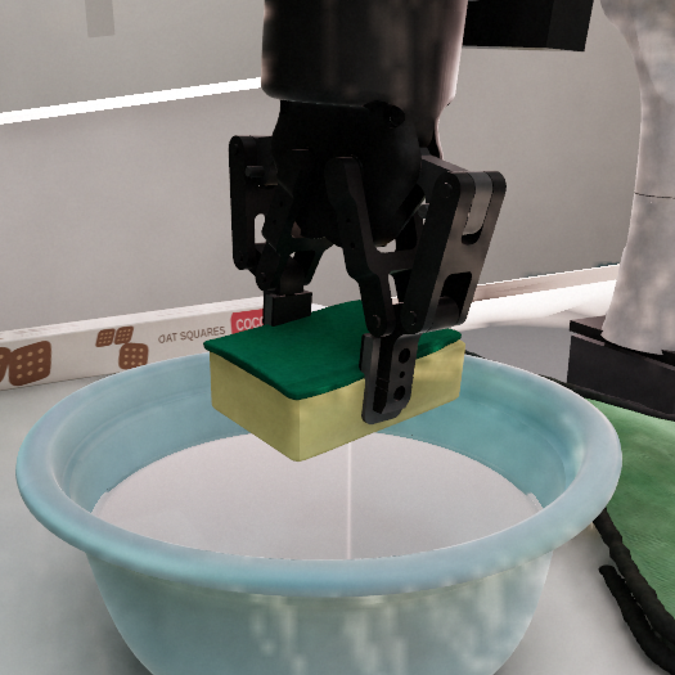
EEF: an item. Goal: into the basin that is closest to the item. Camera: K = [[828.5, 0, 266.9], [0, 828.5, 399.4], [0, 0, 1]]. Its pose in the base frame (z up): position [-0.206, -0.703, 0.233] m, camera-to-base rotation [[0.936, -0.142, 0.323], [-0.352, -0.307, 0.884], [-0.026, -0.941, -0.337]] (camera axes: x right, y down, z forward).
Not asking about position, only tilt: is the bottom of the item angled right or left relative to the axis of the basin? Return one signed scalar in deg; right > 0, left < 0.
-1

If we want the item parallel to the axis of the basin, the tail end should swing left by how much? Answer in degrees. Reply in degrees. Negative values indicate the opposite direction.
+1

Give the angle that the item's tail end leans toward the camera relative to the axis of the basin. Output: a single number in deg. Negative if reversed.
+6

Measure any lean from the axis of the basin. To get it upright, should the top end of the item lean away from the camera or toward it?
away

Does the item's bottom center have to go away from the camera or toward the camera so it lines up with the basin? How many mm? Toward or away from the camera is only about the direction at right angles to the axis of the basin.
Toward, 6.1 mm

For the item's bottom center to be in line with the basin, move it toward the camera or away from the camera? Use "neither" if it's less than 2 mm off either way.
Toward

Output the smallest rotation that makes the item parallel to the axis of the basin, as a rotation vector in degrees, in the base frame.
[-6, 1, 0]

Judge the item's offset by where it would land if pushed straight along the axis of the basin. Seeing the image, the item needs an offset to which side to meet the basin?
The left

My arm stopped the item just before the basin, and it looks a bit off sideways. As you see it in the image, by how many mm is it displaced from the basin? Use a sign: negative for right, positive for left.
-9.0 mm

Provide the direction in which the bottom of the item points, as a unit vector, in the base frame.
[0.02, 0.11, -0.99]

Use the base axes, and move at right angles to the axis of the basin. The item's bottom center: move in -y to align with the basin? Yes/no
Yes
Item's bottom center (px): (334, 403)
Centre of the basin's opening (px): (314, 459)
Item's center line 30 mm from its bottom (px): (336, 341)
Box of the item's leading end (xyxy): [205, 355, 461, 465]
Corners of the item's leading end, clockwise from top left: (205, 407), (362, 355), (461, 399), (297, 465)
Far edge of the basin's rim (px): (316, 383)
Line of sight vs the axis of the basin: 66 deg
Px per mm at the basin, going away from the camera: 0.9
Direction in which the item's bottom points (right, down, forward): [0.01, 0.90, 0.44]
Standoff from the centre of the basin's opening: 25.0 mm
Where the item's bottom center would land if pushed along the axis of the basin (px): (334, 454)
